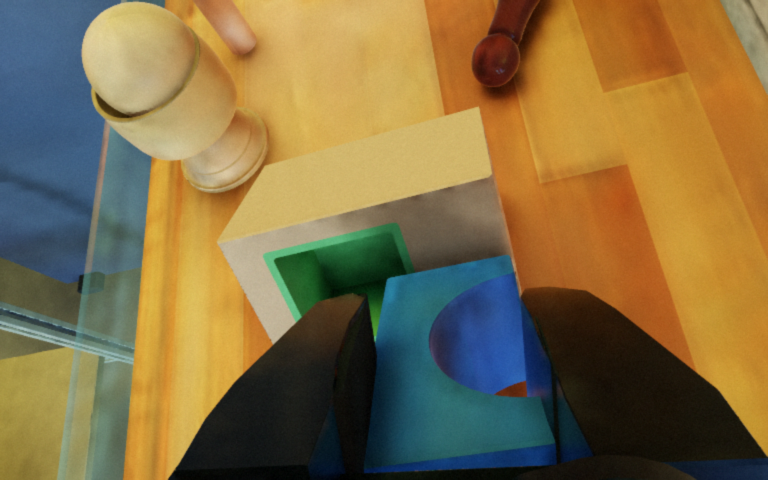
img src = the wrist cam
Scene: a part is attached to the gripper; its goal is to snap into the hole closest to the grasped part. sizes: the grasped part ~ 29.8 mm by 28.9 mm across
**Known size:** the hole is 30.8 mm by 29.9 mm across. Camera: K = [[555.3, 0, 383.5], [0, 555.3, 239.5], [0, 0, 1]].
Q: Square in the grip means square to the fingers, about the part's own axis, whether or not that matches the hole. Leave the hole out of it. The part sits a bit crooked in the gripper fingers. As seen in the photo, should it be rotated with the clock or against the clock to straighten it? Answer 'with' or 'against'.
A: with
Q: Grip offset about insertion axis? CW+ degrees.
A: -7°
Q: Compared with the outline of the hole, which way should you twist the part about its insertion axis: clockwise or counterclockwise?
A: Twist it counterclockwise.
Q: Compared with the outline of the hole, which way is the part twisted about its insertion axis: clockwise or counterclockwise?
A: It's twisted clockwise.
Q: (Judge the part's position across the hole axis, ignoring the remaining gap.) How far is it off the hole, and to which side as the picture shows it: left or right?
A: 27 mm to the right
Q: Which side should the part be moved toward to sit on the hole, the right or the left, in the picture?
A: left
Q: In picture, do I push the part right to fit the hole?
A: No
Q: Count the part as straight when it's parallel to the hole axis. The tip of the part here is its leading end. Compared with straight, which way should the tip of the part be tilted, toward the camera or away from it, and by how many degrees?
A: Toward the camera, 8°
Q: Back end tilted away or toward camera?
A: toward
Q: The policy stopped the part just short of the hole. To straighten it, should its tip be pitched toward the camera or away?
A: Its tip should be pitched toward the camera.
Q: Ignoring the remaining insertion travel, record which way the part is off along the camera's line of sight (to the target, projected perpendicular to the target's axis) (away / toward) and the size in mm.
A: Away, 1 mm
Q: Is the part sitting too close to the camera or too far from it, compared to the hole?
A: Too far
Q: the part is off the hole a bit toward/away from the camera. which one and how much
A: away, 1 mm
